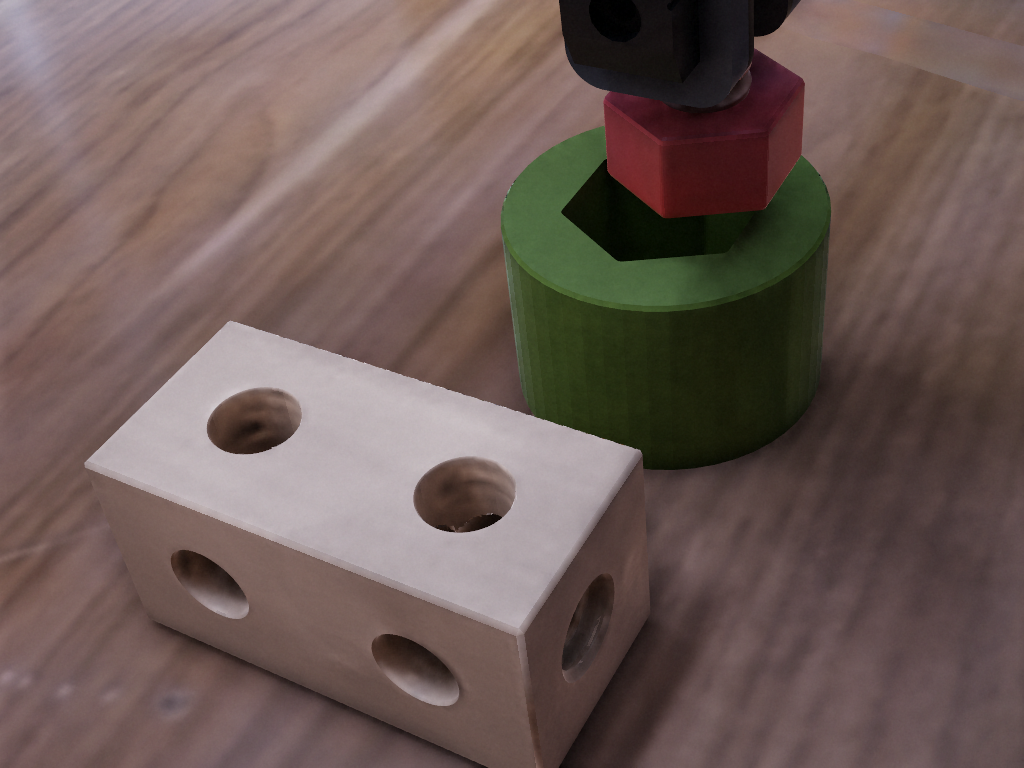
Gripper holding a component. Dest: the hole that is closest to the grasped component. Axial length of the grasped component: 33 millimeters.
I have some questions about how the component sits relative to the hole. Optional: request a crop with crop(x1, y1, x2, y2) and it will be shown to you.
crop(410, 0, 940, 530)
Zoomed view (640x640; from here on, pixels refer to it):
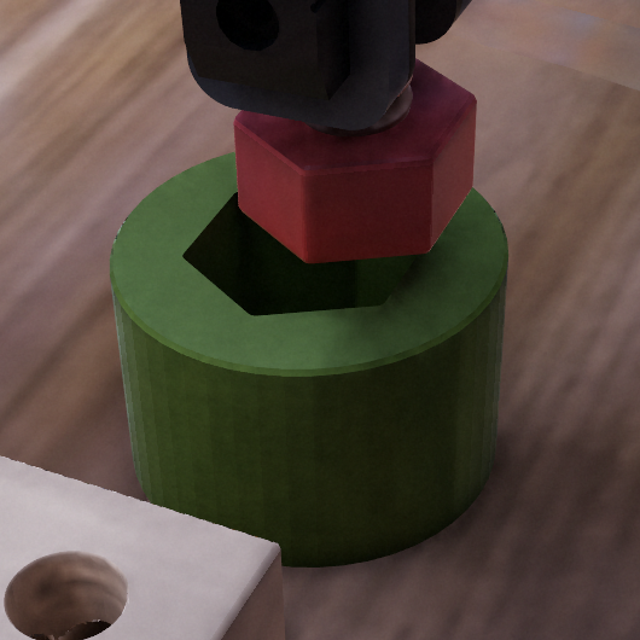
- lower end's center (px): (355, 201)
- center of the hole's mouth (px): (305, 245)
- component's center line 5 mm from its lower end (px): (355, 163)
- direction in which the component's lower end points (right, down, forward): [0.10, 0.73, 0.68]
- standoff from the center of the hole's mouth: 7.8 mm
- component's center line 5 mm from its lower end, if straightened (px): (355, 162)
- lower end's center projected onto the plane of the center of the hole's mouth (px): (355, 258)
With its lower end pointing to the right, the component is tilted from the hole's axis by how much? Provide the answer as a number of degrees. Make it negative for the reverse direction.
0
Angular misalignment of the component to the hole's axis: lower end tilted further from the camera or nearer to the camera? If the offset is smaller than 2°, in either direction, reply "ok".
ok
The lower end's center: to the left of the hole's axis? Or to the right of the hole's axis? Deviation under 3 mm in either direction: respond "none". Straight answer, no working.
right
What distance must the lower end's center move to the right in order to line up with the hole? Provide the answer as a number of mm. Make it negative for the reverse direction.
-5.7
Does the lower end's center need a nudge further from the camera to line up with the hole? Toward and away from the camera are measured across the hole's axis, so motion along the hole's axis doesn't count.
yes
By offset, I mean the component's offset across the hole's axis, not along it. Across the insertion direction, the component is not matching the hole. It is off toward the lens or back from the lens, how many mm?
Toward the lens, 2.9 mm.
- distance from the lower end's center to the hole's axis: 6.3 mm
